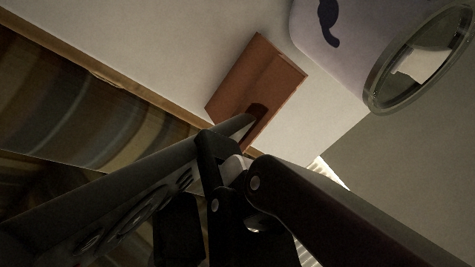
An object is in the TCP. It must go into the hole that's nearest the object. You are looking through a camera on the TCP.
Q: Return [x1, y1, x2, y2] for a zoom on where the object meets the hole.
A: [40, 27, 280, 267]
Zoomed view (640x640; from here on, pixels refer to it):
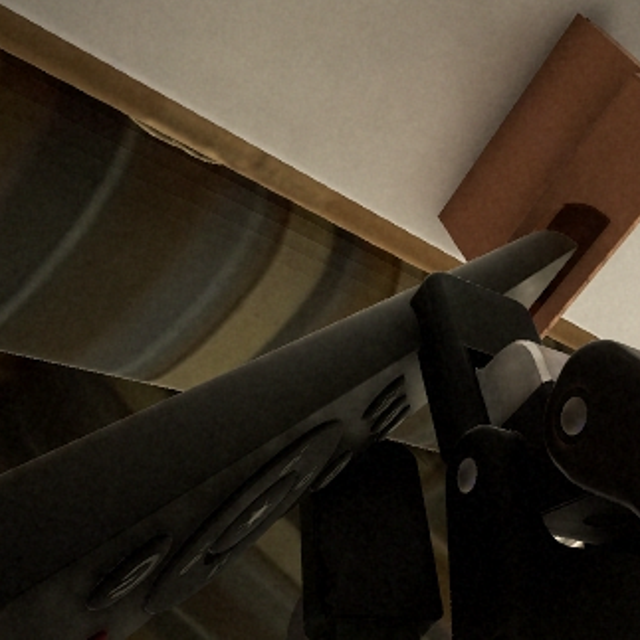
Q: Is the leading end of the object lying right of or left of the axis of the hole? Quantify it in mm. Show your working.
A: Leading end at [520, 280], hole at [547, 256]
Gap along the axis ≈ 11.9 mm
Pushed straight in, it lands at [534, 271]
Its miss has a component of 13.3 px left
Scale that way ≈ 3.34 px/mm
Offset = 13.3 / 3.34 = 4.0 mm
Answer: 4.0 mm left
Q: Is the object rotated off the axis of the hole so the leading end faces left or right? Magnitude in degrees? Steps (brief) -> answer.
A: Leading end at [520, 280]
50 mm back along its center line: [434, 332]
If it were straight, that would be at [439, 333]
The difference has a component of 4.9 px left
At about 4.34 px/mm, that's 4.9 / 4.34 = 1.1 mm
Its back end leans asin(1.1 / 50) = 1° that way, so its leading end points right
Answer: 1° right
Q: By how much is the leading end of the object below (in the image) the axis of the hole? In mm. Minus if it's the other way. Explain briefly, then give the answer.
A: Leading end at [520, 280], hole at [547, 256]
Gap along the axis ≈ 11.9 mm
Pushed straight in, it lands at [534, 271]
Its miss has a component of 16.1 px down in the image
Scale that way ≈ 3.41 px/mm
Offset = 16.1 / 3.41 = 4.7 mm
Answer: +4.7
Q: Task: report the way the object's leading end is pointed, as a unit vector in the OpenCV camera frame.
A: [0.35, -0.22, 0.91]
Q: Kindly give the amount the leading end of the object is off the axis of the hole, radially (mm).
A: 6.2
